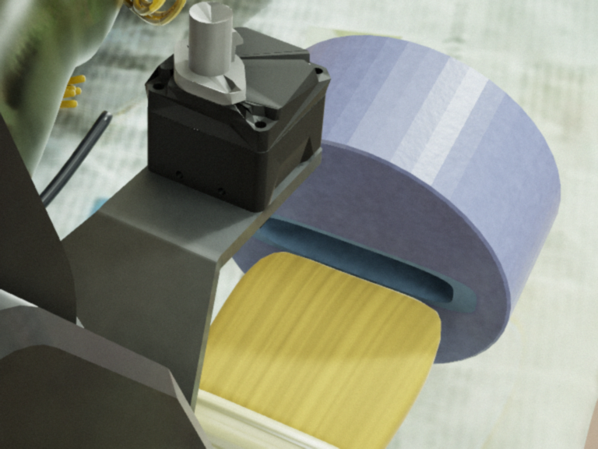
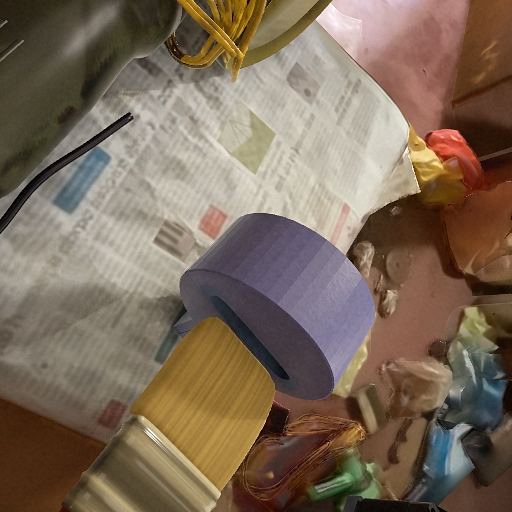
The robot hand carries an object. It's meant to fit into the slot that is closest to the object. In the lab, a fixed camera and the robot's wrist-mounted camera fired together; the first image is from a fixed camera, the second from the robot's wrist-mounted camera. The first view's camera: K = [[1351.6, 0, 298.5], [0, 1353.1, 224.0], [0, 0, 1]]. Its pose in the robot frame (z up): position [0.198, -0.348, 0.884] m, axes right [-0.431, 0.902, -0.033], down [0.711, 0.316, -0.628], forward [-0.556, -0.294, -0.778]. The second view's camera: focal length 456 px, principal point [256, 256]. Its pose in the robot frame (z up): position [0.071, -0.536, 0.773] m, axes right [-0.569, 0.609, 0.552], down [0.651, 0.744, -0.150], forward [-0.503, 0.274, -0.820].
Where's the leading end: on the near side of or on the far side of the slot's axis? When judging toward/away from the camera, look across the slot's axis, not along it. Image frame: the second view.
far side
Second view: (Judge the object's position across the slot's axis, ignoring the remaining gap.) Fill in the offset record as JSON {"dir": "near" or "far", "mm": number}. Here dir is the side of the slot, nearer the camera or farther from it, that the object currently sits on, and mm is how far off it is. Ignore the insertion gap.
{"dir": "far", "mm": 5.1}
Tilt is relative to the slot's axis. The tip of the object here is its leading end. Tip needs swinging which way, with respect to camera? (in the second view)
Toward the camera.
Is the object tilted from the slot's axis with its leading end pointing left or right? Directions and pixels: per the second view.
left
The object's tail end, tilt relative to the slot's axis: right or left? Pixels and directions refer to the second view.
right
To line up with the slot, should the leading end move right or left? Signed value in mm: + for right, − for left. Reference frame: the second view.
-1.8
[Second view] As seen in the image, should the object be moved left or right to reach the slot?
Left
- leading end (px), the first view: [361, 280]
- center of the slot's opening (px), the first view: [353, 259]
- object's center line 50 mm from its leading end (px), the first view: [282, 404]
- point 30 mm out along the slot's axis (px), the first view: [308, 339]
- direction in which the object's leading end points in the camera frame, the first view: [0.44, -0.62, 0.65]
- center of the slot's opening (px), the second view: [250, 339]
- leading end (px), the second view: [247, 348]
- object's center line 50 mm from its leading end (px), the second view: [189, 432]
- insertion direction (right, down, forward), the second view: [0.57, -0.65, 0.50]
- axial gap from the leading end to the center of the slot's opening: 3.2 mm
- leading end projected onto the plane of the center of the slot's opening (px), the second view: [251, 344]
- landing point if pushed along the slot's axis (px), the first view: [366, 272]
